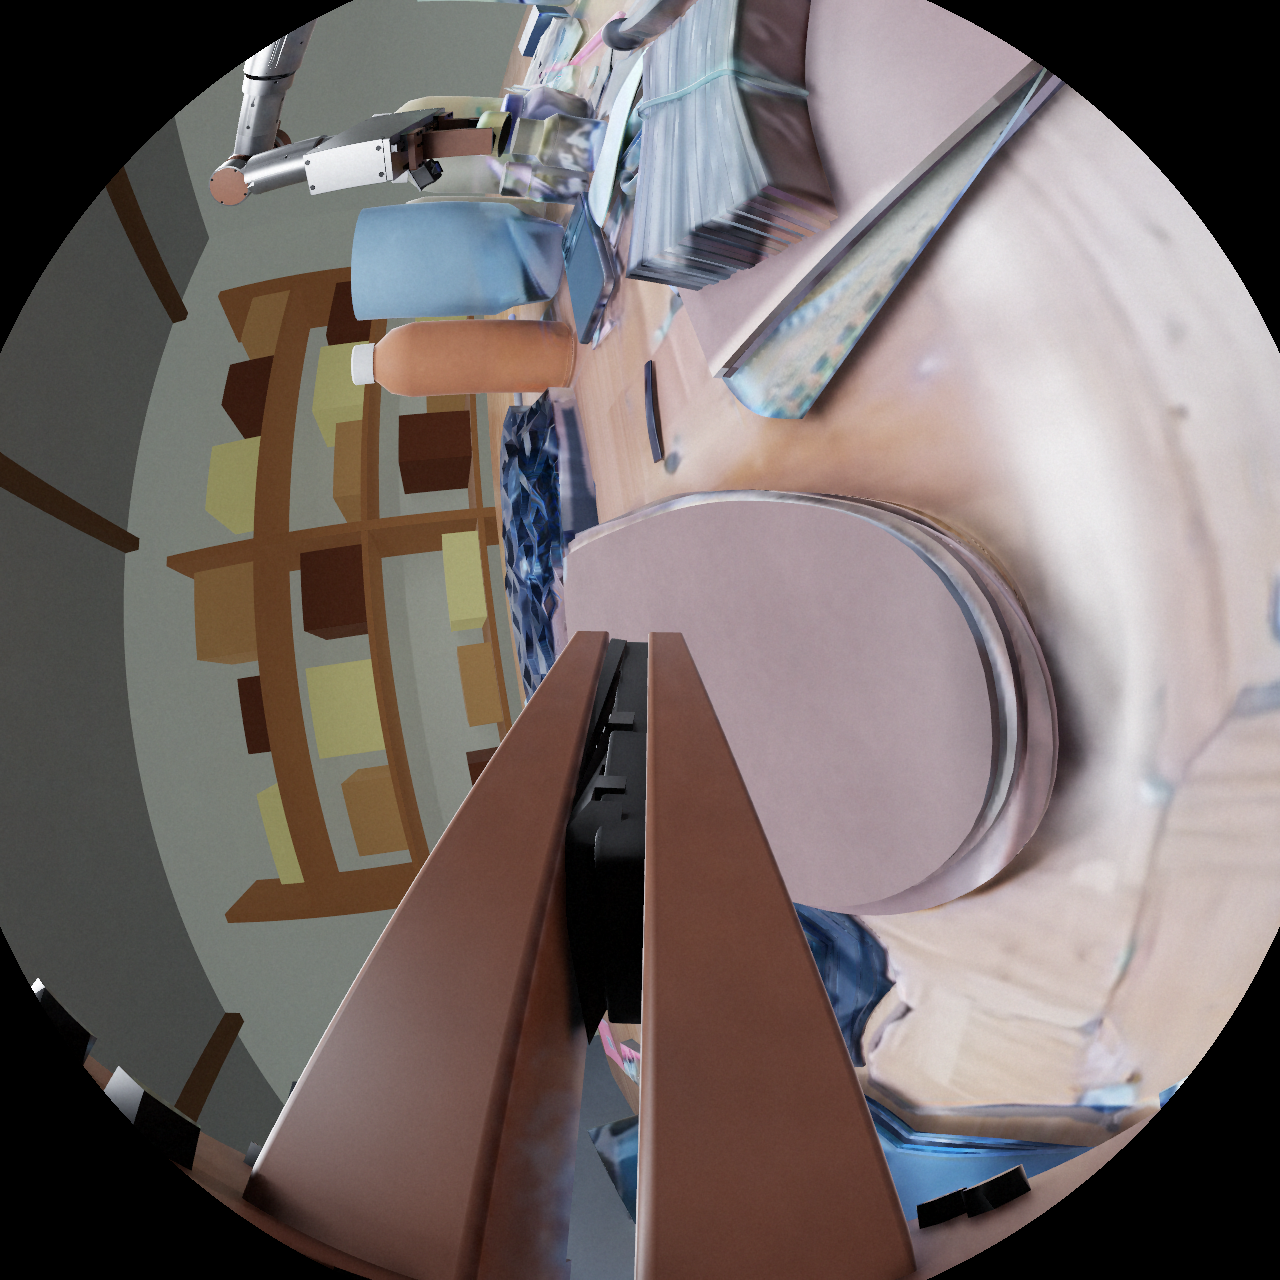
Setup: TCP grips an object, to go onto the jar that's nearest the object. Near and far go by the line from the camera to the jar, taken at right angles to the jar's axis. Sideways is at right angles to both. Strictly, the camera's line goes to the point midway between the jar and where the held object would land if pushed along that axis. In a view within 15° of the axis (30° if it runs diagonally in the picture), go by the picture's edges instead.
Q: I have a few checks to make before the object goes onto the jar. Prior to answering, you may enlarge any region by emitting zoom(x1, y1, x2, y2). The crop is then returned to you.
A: zoom(450, 90, 550, 190)
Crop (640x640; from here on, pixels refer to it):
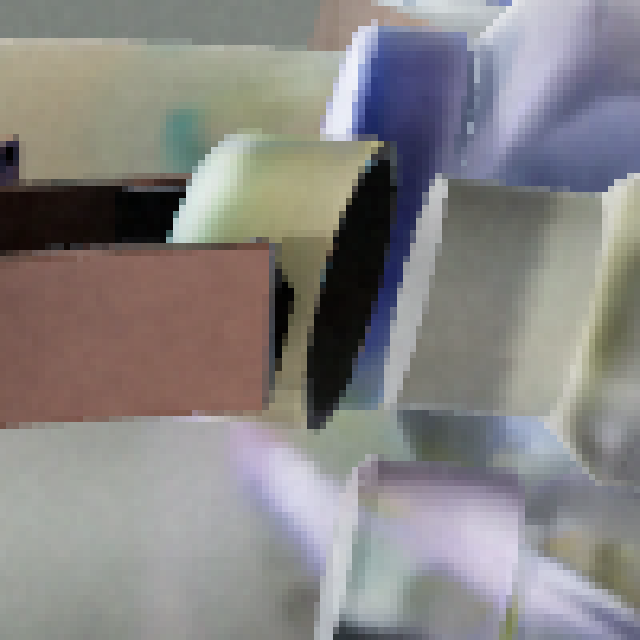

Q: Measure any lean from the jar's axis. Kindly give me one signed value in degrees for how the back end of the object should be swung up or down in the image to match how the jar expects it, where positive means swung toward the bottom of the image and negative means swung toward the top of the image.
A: +2°

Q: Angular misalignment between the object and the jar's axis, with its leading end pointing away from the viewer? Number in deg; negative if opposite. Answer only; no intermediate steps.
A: -15
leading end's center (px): [351, 286]
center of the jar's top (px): [413, 291]
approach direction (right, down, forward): [0.91, -0.13, 0.38]
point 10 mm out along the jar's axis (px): [340, 285]
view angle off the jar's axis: 84 deg
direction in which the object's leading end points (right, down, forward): [0.96, 0.11, 0.27]
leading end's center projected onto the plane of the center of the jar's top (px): [403, 290]
